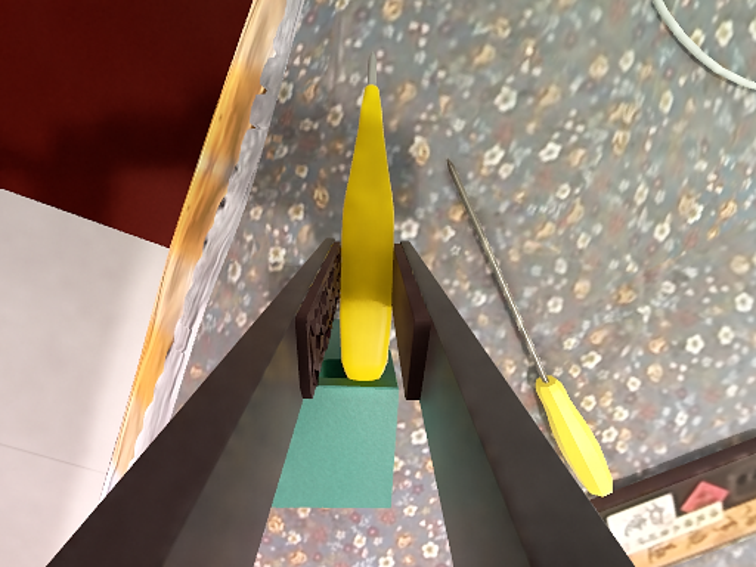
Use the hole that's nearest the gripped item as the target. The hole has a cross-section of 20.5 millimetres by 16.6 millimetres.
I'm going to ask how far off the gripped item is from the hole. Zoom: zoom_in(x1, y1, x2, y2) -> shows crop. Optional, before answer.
zoom_in(220, 190, 460, 430)
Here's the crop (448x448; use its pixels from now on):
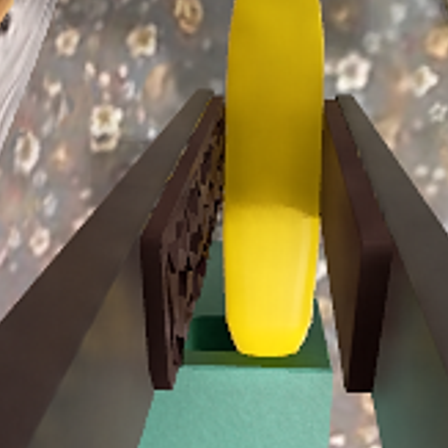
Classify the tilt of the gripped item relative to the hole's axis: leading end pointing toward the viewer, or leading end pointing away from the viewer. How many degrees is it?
toward, 2°
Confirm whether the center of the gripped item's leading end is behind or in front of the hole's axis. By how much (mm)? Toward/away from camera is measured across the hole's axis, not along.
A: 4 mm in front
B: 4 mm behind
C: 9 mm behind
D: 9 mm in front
D
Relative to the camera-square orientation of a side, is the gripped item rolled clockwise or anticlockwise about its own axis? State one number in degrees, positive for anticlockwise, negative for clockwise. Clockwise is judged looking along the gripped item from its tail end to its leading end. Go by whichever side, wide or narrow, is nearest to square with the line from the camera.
1
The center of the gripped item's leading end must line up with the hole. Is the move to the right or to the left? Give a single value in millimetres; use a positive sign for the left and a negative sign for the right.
7
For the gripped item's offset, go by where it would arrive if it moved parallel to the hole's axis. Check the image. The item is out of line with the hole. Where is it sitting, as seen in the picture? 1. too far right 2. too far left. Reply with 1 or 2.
1
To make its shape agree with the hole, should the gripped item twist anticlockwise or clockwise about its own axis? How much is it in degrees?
clockwise, 1°
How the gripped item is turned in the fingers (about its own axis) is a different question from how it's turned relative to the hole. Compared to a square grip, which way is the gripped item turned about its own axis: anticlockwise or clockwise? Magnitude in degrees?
anticlockwise, 2°
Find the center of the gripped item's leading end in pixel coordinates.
(268, 344)
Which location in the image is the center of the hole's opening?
(233, 332)
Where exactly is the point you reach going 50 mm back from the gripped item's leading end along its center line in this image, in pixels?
(275, 95)
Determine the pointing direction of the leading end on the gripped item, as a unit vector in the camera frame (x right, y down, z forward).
[-0.03, 0.99, 0.12]
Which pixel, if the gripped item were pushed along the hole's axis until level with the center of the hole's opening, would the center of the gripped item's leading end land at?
(267, 354)
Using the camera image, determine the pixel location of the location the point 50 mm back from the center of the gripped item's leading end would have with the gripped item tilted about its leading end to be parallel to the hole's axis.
(279, 95)
